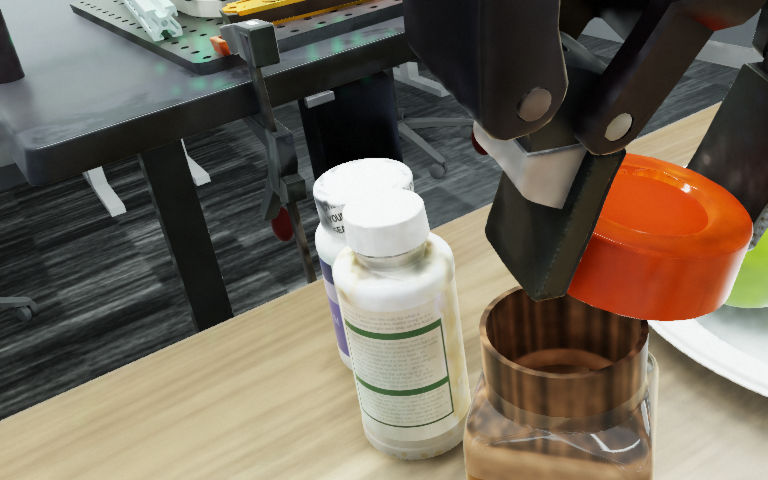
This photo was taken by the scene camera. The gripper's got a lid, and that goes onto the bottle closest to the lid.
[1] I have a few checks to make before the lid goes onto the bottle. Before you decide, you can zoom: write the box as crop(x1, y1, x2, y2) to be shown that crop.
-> crop(318, 30, 768, 480)
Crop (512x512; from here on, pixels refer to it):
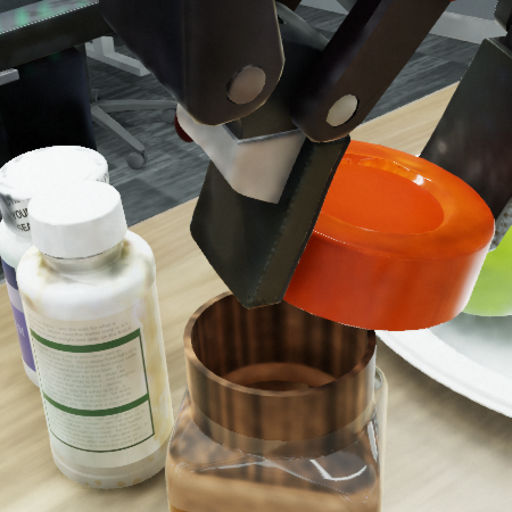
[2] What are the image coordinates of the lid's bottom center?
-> [348, 258]
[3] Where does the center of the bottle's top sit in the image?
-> [276, 334]
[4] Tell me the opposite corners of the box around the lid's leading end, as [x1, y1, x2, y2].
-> [234, 198, 469, 332]
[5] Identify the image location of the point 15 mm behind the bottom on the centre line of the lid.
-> [370, 191]
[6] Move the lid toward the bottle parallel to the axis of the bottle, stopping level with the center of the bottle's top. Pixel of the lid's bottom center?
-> [347, 318]
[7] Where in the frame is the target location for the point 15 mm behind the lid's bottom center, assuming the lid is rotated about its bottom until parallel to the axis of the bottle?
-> [350, 189]
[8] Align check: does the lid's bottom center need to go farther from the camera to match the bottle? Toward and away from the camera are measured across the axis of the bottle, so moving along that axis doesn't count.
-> no
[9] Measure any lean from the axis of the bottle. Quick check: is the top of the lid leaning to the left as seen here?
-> No.
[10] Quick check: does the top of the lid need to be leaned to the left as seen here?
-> Yes.
